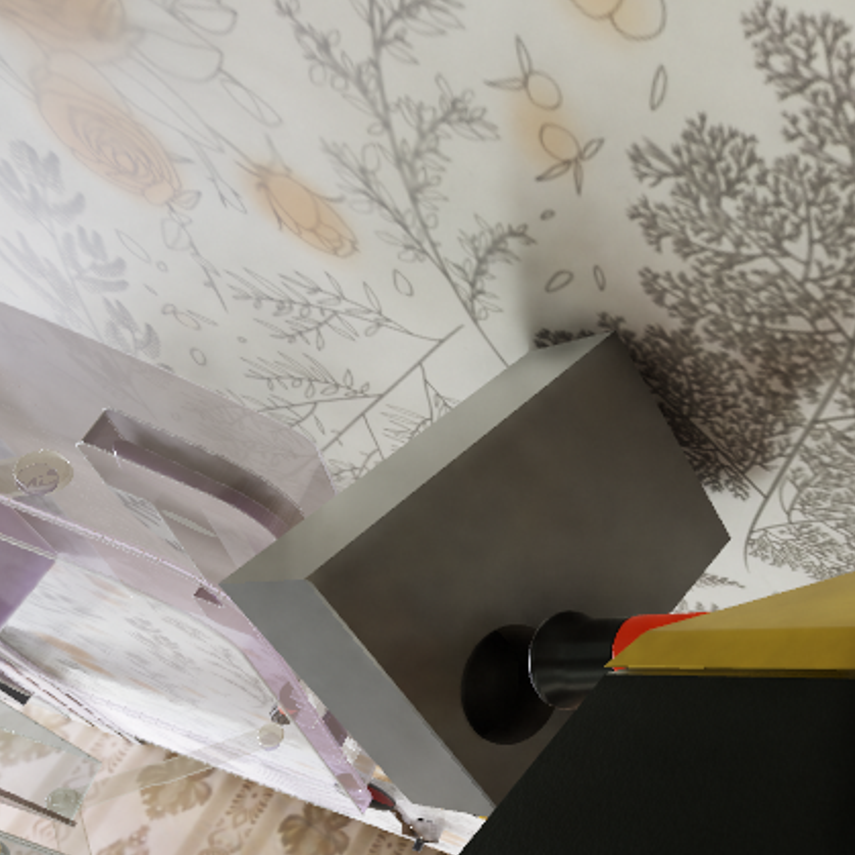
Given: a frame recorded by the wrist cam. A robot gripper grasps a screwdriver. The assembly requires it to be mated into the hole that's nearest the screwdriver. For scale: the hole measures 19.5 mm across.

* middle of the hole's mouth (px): (513, 683)
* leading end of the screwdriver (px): (562, 660)
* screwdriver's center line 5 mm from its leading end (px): (584, 658)
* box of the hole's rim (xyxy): [460, 624, 561, 744]
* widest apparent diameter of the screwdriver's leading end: 98 px
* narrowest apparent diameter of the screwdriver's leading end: 74 px
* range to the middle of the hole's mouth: 17.2 cm
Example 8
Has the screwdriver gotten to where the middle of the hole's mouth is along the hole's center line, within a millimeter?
no
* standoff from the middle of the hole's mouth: 8.4 mm
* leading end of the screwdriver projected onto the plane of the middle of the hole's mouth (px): (529, 659)
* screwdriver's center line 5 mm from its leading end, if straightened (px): (582, 660)
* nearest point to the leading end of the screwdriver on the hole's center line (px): (546, 685)
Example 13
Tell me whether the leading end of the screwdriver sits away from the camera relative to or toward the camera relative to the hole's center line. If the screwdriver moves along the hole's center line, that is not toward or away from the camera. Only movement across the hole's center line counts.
away
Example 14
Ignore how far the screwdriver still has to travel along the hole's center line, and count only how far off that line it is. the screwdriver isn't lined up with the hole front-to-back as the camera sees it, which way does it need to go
forward, toward the camera
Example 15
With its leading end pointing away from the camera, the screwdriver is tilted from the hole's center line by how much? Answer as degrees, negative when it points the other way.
-3
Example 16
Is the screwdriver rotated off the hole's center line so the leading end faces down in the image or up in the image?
down
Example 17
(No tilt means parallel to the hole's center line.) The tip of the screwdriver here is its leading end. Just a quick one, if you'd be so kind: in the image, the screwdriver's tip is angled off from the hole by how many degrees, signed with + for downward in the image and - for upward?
+4°
